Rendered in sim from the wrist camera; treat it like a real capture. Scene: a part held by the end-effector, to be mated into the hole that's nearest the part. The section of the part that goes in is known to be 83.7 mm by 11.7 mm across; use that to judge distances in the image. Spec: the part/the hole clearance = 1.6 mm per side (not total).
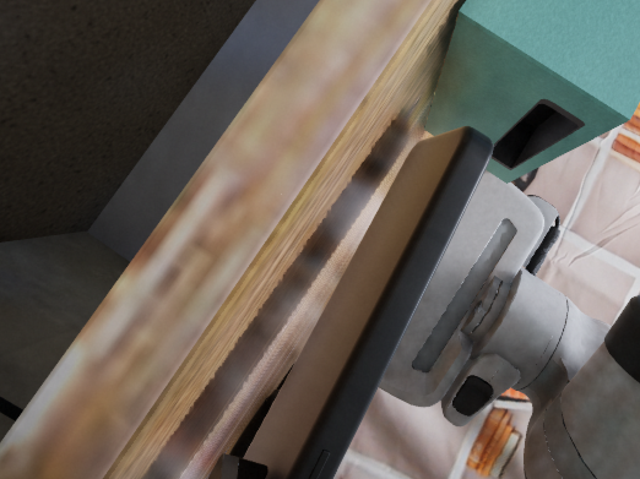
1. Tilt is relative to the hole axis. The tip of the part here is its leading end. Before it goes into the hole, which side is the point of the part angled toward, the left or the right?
It's angled toward the left.

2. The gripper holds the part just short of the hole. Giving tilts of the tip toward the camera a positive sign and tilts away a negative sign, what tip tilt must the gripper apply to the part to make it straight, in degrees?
-2.1°

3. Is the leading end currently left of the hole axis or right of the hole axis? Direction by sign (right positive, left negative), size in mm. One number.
-26

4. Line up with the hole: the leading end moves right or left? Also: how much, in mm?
right, 26 mm

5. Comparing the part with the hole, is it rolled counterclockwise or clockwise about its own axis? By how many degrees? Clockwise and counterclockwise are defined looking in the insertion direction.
clockwise, 13.2 degrees

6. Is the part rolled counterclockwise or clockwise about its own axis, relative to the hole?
clockwise
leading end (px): (450, 138)
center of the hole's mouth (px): (523, 142)
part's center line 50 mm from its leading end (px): (393, 248)
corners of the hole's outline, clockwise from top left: (486, 152), (541, 101), (580, 126), (511, 168)
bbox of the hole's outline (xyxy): [486, 101, 580, 168]
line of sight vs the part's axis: 76.9 degrees
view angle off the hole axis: 70.6 degrees
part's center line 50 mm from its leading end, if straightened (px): (382, 241)
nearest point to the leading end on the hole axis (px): (505, 172)
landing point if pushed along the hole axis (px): (469, 110)
